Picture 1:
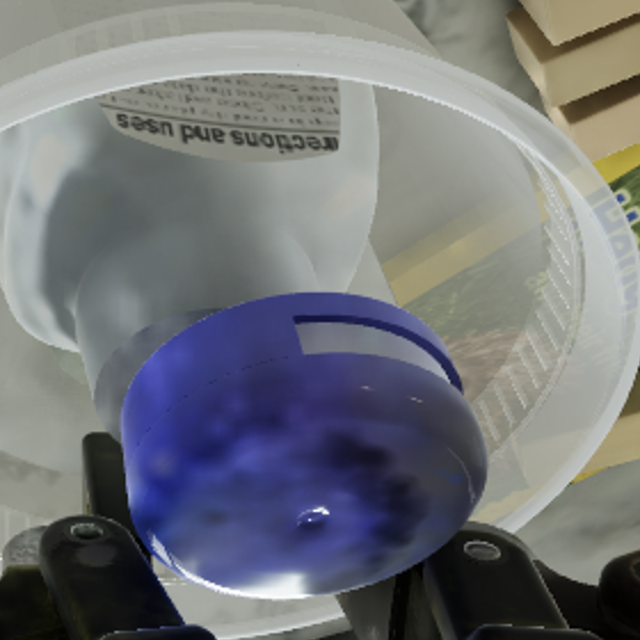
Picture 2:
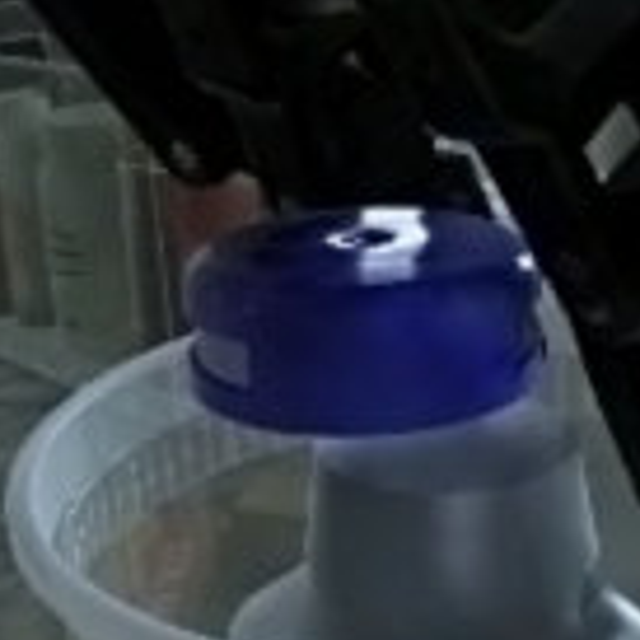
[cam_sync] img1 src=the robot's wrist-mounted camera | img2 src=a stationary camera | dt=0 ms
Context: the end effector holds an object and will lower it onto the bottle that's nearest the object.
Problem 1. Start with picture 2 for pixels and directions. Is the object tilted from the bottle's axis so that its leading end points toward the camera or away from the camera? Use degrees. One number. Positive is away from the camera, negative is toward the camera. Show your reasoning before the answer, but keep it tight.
If it were straight, the object would be seen about 69° from end-on
It's seen about 70° from end-on
Its back end leans 70 - 69 = 1° away from the camera, so its leading end points toward the camera
Answer: -1

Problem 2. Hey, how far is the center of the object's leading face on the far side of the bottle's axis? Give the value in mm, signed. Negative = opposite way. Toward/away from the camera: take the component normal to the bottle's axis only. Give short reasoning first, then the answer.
Picture 2: leading end at x=366, y=372, bottle at x=446, y=436
Picture 1: leading end at x=284, y=411, bottle at x=210, y=393
Let g be the gap along the axis, d the offset away from picture 2's camera, and s the offset to the right in picture 2
s ≈ -8.8 mm
In picture 2 it looks 7.6 mm out along the axis: 0.92 g + 0.39 d + 0.01 s = 7.6
In picture 1 it looks 8.4 mm across the axis (right is positive): 0.53 d - 0.85 s = 8.4
Solving: g = 7.6 mm, d = 1.7 mm
Answer: 1.7
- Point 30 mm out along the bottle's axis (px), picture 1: x=248, y=597
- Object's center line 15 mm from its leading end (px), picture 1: x=311, y=514
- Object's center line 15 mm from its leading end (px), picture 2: x=360, y=245
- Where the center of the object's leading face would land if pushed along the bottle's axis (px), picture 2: x=369, y=434
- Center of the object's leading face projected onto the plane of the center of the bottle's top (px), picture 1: x=273, y=366
